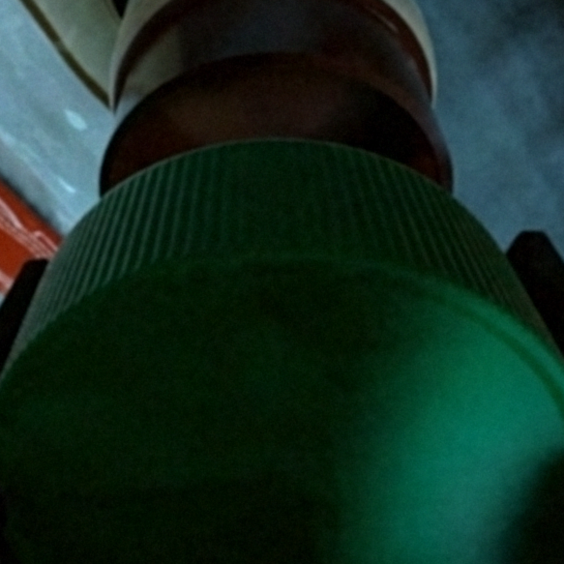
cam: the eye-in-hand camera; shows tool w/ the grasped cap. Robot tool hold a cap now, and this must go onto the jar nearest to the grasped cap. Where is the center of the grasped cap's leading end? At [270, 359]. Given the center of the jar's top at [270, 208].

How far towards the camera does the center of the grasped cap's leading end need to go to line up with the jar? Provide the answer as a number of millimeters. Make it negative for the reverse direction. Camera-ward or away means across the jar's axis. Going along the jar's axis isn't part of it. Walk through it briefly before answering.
Leading end at [270, 359], jar at [270, 208]
Gap along the axis ≈ 27.4 mm
Pushed straight on, it lands at [267, 226]
Its miss has a component of 17.7 px away from the camera
Scale that way ≈ 4.31 px/mm
Offset = 17.7 / 4.31 = 4.1 mm
Answer: +4.1
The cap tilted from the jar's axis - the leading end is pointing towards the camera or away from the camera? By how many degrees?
Away, 14°
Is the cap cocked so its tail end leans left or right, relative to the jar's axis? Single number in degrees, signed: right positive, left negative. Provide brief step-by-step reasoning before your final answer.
Leading end at [270, 359]
20 mm back along its center line: [276, 475]
If it were straight, that would be at [274, 500]
The difference has a component of 2.6 px right
At about 8.58 px/mm, that's 2.6 / 8.58 = 0.3 mm
Its tail end leans asin(0.3 / 20) = 1° that way, so its leading end points left
Answer: +1
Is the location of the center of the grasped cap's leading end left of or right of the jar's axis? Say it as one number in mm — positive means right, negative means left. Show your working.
Leading end at [270, 359], jar at [270, 208]
Gap along the axis ≈ 27.4 mm
Pushed straight on, it lands at [267, 226]
Its miss has a component of 3.9 px left
Scale that way ≈ 5.93 px/mm
Offset = 3.9 / 5.93 = 0.7 mm
Answer: -0.7
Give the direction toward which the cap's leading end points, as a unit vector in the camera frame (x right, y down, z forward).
[0.07, -0.47, 0.88]
